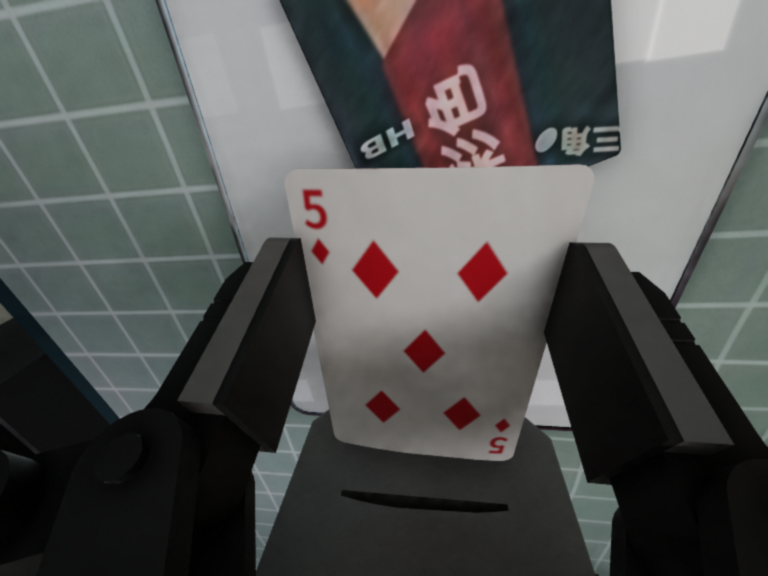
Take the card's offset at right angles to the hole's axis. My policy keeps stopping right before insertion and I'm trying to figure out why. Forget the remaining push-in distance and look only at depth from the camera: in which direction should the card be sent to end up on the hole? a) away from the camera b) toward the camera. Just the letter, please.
b
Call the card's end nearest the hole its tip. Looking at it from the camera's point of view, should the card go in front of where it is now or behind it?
front
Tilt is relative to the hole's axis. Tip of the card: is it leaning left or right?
Left.
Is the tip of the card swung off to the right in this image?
No.
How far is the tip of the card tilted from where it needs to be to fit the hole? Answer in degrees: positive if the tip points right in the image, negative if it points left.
-3°
